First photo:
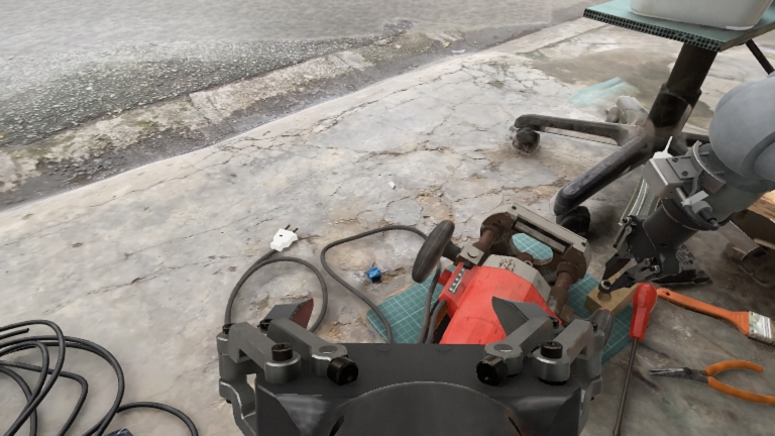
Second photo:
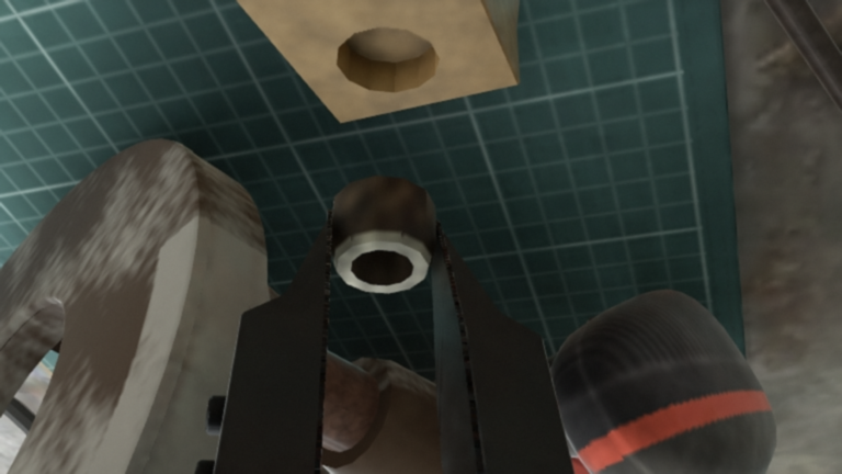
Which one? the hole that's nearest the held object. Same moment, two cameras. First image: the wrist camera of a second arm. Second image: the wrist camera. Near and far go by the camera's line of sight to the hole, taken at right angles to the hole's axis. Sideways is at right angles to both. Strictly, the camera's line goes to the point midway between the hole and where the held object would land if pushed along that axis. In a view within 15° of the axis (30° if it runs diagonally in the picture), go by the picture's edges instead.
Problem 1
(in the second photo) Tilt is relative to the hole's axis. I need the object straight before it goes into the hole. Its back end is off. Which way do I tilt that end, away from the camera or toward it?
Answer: Away from the camera.

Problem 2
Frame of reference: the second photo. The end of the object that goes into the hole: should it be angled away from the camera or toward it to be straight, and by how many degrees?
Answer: Toward the camera, 12°

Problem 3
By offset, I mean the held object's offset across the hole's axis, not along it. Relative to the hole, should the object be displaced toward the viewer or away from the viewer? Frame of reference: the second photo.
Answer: Toward the viewer

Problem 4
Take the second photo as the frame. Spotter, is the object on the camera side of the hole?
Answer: No

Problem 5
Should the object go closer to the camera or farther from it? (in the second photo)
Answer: Closer
